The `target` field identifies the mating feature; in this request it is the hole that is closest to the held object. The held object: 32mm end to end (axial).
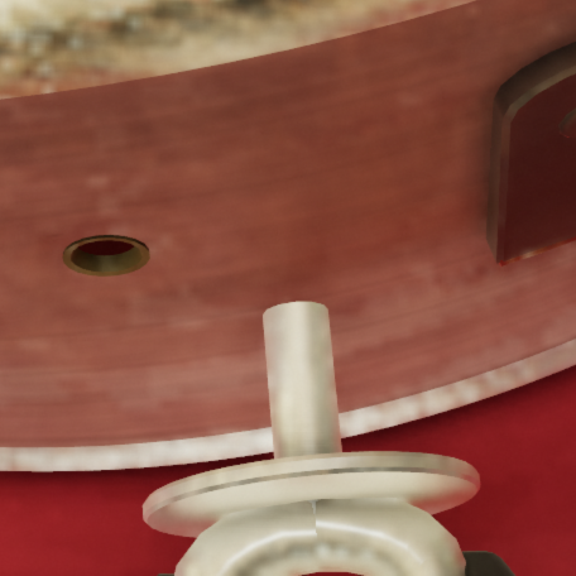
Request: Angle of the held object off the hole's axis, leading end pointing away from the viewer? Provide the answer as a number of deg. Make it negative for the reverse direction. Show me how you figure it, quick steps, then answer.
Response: Leading end at (295, 312)
20 mm back along its center line: (316, 550)
If it were straight, that would be at (317, 545)
The difference has a component of 6.2 px away from the viewer
At about 3.27 px/mm, that's 6.2 / 3.27 = 1.9 mm
Its tail end leans asin(1.9 / 20) = 5° that way, so its leading end points toward the viewer
Answer: -5
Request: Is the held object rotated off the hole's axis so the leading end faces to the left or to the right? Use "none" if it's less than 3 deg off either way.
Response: none
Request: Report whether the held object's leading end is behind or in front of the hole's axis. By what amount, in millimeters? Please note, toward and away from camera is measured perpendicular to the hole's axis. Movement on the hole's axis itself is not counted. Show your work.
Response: Leading end at (295, 312), hole at (106, 258)
Gap along the axis ≈ 9.8 mm
Pushed straight in, it lands at (286, 211)
Its miss has a component of 36.1 px toward the viewer
Scale that way ≈ 5.07 px/mm
Offset = 36.1 / 5.07 = 7.1 mm
Answer: 7.1 mm in front
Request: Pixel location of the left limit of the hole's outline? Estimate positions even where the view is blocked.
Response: (71, 260)
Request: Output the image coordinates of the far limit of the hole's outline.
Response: (109, 273)
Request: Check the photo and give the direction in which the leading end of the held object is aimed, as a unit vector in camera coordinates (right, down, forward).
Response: [-0.10, -0.92, 0.38]
